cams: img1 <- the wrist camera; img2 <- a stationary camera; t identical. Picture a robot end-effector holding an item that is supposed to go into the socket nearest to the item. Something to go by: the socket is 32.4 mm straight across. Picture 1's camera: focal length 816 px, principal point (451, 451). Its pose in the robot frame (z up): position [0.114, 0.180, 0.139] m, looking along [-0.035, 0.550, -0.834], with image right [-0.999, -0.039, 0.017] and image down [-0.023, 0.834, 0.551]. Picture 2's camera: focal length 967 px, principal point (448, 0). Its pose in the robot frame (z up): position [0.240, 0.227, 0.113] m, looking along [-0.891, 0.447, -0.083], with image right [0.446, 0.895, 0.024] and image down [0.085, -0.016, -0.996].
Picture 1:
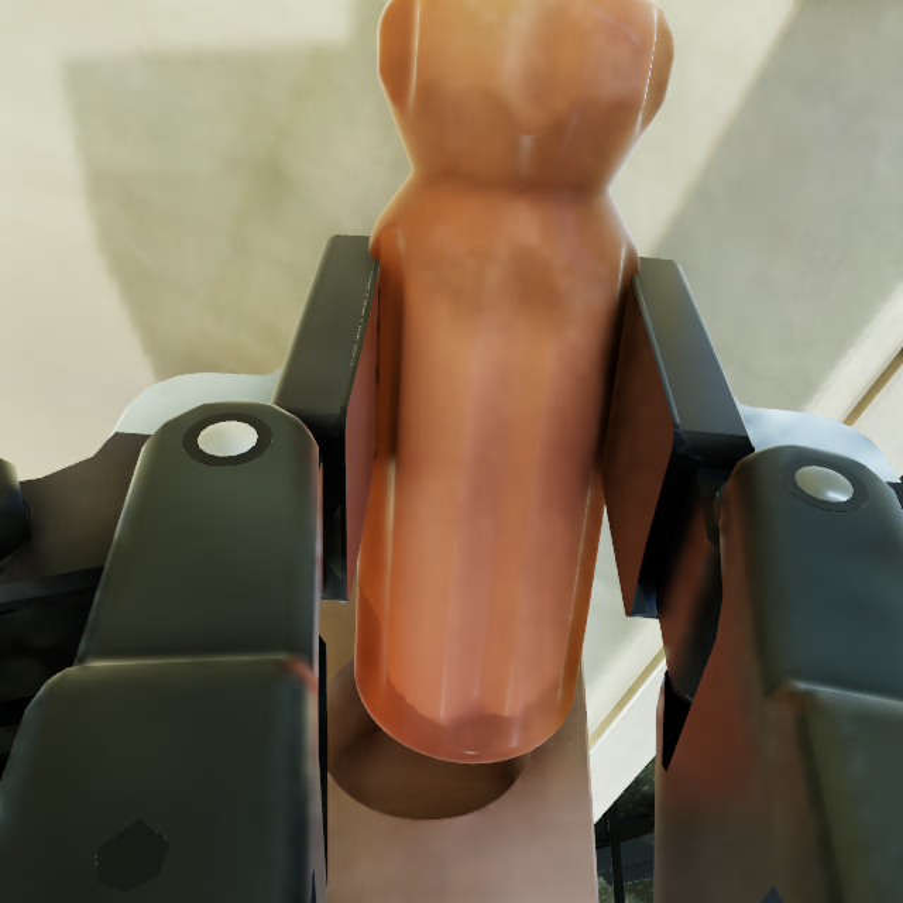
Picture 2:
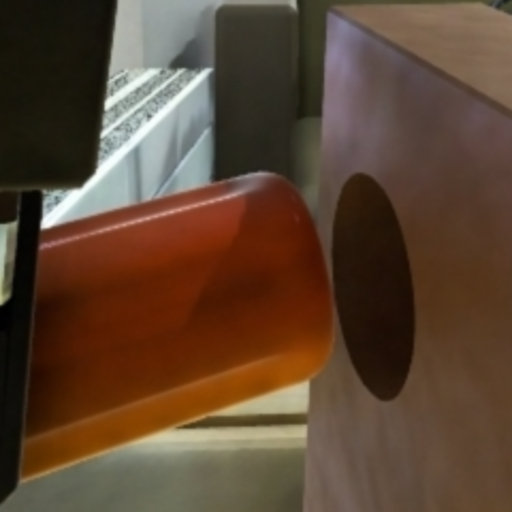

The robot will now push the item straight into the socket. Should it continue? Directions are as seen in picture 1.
Not yet. Swing the item's rear end 10 deg toward the viewer, pivoting on its leading end. Shift the item 0.53 cm to the left and 0.19 cm away from the viewer. Then push it straight in.
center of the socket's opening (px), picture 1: (424, 718)
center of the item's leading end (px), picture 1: (462, 698)
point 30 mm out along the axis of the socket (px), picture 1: (429, 564)
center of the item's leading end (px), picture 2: (310, 264)
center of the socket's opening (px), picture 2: (369, 283)
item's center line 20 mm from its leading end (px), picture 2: (173, 305)
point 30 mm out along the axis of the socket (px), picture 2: (158, 317)
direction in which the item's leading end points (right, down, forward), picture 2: [0.90, -0.18, 0.39]
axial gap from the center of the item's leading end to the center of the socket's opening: 0.72 cm
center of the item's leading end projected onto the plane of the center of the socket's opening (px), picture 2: (356, 257)
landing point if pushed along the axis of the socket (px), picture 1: (460, 731)

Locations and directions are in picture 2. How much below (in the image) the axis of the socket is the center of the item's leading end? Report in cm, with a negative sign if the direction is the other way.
-0.40
